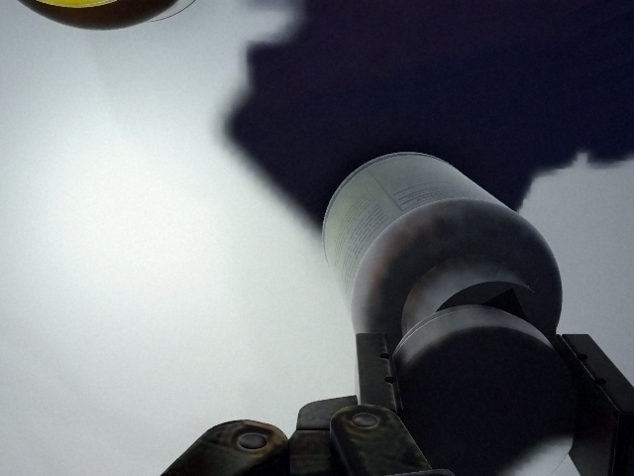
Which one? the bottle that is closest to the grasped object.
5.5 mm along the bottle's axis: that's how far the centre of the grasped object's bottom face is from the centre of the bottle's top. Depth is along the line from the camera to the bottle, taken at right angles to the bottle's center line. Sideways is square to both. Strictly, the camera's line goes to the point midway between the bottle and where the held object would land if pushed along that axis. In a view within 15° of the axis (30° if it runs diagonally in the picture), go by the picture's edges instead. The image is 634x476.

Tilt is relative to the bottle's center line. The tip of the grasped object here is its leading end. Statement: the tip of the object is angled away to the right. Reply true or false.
true
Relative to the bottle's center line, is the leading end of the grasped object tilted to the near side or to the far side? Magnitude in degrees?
far side, 7 degrees
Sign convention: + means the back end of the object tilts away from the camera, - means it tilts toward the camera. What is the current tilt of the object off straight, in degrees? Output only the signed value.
-7
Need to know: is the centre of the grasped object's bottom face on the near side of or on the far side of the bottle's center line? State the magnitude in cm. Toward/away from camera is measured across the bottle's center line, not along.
far side, 0.11 cm
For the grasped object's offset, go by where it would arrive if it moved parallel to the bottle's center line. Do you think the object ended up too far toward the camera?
No
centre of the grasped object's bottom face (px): [468, 381]
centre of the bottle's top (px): [489, 346]
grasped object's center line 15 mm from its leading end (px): [481, 413]
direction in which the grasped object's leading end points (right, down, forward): [0.02, -0.25, 0.97]
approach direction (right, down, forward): [-0.11, -0.30, 0.95]
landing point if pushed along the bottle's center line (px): [461, 370]
